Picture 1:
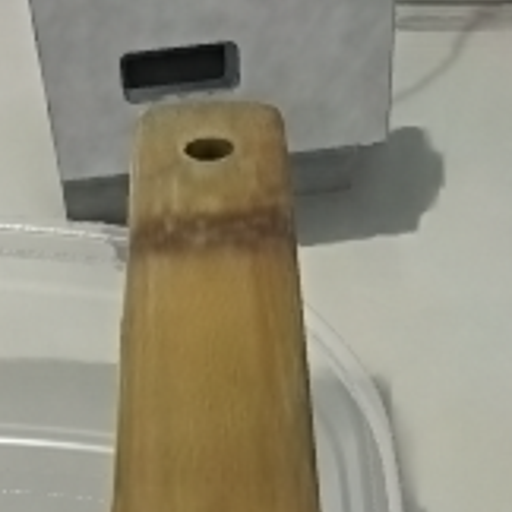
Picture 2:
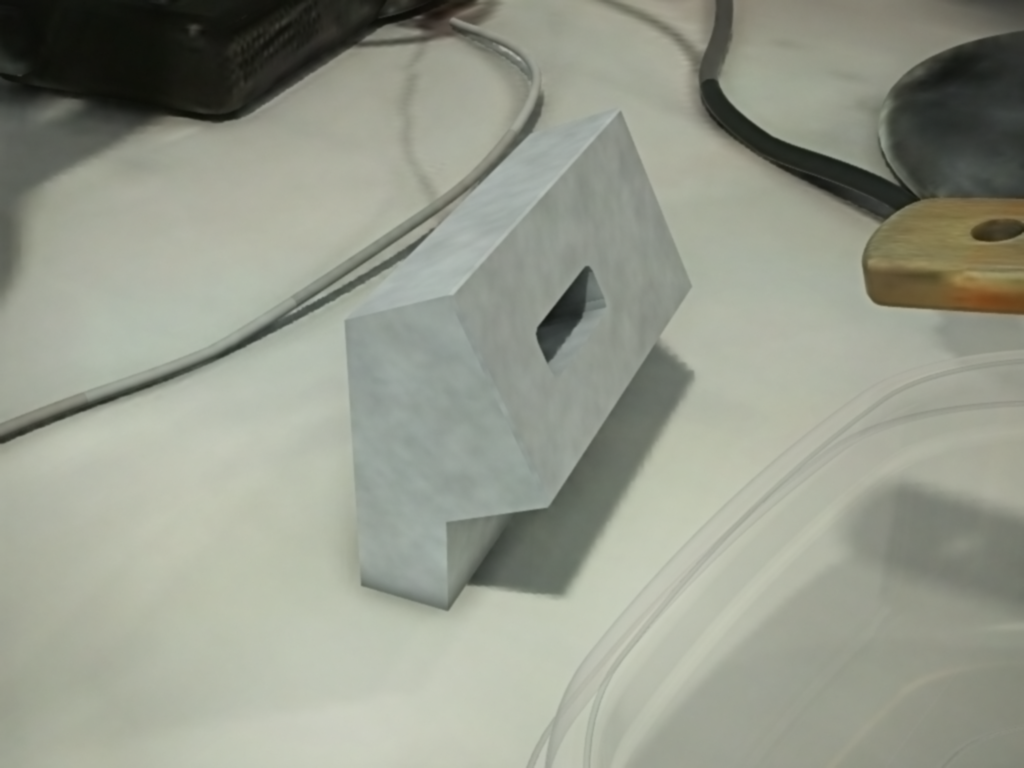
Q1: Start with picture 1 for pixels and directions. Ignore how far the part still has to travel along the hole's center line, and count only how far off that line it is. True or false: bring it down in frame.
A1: True

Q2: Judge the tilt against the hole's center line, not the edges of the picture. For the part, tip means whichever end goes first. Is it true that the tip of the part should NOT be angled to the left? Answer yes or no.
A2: no

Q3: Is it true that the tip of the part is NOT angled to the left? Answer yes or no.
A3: yes

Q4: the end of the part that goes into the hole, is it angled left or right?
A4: right

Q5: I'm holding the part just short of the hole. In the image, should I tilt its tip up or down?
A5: Down

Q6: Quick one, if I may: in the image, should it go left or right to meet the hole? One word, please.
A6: right

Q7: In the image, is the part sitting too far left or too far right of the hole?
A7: Left

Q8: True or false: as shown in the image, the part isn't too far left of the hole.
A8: False
